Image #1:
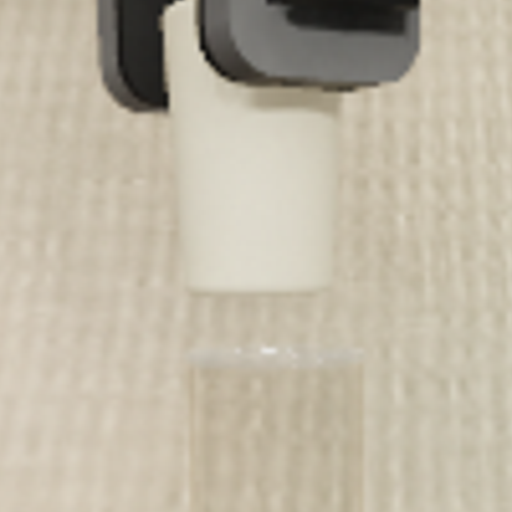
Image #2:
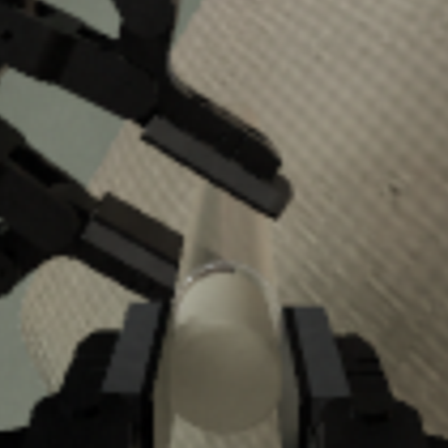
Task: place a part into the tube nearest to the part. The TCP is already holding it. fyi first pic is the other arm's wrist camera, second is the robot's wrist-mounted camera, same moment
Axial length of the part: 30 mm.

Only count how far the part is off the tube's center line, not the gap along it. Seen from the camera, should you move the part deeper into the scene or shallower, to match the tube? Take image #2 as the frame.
Deeper

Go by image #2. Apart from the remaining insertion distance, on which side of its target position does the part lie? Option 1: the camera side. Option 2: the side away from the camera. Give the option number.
1

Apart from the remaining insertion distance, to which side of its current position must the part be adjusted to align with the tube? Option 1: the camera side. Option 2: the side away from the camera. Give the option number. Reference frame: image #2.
2
